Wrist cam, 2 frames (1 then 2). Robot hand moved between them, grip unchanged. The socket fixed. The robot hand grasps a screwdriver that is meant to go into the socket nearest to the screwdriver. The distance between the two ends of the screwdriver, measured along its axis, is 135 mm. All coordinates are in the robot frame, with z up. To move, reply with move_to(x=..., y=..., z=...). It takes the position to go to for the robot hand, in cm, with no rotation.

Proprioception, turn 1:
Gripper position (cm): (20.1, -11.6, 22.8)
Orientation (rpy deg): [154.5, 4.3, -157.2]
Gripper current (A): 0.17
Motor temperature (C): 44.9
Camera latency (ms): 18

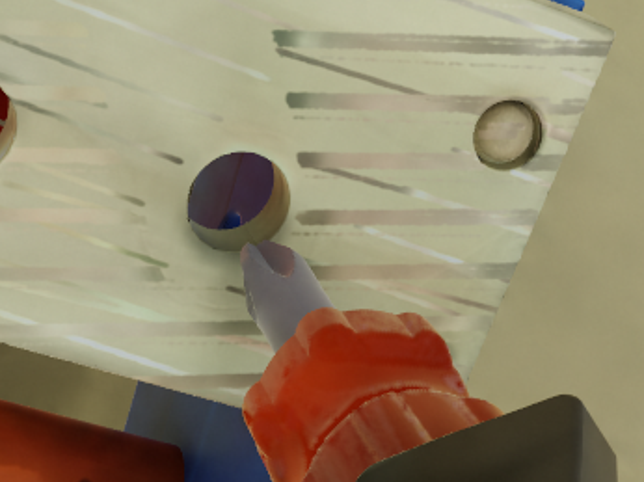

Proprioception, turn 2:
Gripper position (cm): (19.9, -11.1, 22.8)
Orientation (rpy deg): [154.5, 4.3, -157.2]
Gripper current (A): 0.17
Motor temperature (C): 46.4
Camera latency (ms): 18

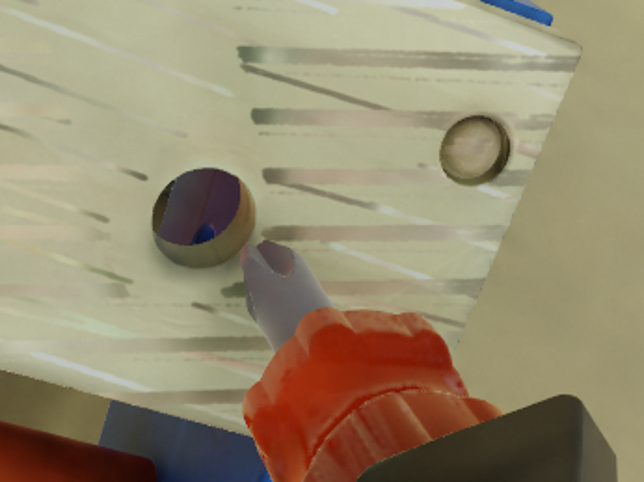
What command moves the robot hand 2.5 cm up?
move_to(x=19.9, y=-11.1, z=25.3)
